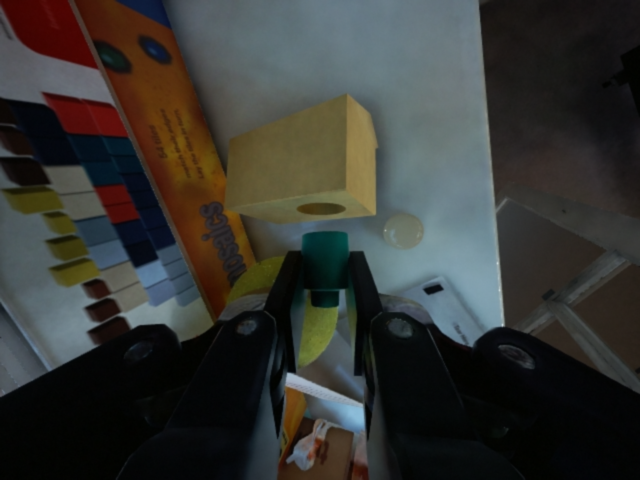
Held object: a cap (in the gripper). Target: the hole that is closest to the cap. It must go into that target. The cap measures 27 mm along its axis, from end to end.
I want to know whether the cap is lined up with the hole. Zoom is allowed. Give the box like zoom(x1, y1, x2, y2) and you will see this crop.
zoom(250, 150, 420, 320)
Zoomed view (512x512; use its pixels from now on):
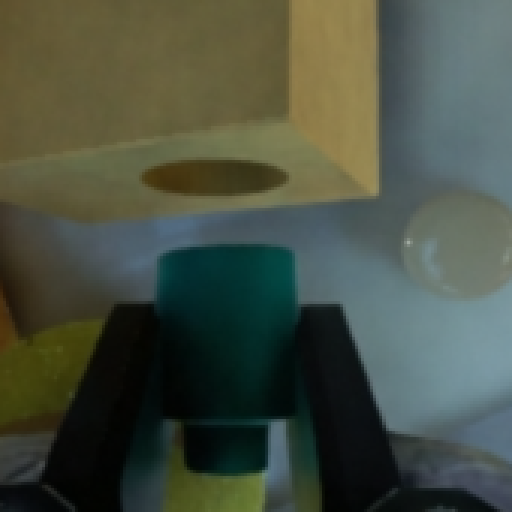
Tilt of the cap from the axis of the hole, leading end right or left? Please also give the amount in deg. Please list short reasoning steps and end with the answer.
Leading end at x=225, y=253
20 mm back along its center line: x=225, y=410
If it were straight, that would be at x=222, y=410
The difference has a component of 3.4 px right
At about 7.94 px/mm, that's 3.4 / 7.94 = 0.4 mm
Its back end leans asin(0.4 / 20) = 1° that way, so its leading end points left
Answer: Left, 1°
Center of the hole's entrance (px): x=213, y=179
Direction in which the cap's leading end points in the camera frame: [0.00, -0.99, 0.12]
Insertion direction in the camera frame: [0.02, -0.99, 0.12]
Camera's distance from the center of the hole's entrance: 8.9 cm
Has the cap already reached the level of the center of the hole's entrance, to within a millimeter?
No
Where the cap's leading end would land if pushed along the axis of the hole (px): x=226, y=175
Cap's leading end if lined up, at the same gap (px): x=211, y=254
